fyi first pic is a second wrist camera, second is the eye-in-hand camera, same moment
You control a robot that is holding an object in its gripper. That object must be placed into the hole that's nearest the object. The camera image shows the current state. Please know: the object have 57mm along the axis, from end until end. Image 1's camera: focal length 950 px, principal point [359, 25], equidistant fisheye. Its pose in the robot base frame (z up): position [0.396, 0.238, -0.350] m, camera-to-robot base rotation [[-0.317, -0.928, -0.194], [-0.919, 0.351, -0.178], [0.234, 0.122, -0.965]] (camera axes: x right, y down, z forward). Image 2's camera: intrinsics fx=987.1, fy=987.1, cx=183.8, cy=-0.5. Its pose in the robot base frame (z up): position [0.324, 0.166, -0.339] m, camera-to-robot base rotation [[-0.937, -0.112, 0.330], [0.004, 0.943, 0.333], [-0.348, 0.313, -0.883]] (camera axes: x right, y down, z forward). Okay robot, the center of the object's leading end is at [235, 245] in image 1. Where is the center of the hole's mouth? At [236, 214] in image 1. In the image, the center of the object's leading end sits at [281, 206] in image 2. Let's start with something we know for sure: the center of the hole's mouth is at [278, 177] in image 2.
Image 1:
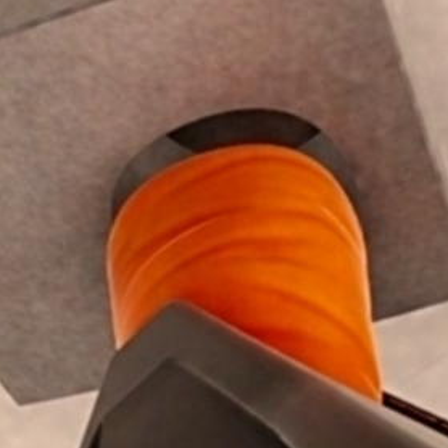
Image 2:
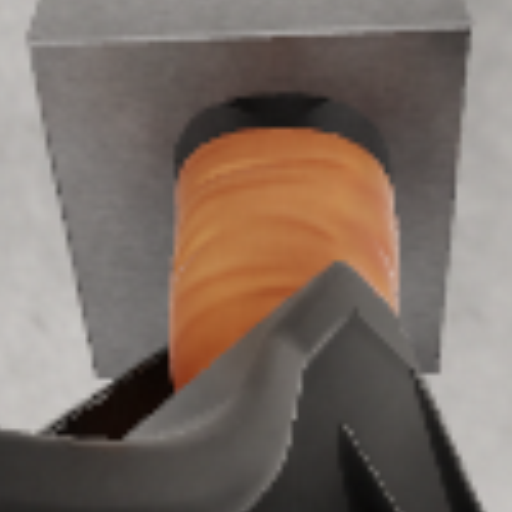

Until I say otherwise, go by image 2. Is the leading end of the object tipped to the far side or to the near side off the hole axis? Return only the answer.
far side
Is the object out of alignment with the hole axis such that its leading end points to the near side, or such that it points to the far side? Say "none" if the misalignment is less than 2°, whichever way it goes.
far side
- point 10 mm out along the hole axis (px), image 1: [235, 267]
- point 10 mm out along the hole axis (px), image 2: [281, 227]
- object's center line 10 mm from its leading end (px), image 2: [281, 256]
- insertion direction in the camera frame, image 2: [0.04, -0.55, 0.84]
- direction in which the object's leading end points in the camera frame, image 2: [0.08, -0.49, 0.87]
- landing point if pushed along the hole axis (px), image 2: [280, 178]
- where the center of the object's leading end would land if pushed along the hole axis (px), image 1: [236, 215]
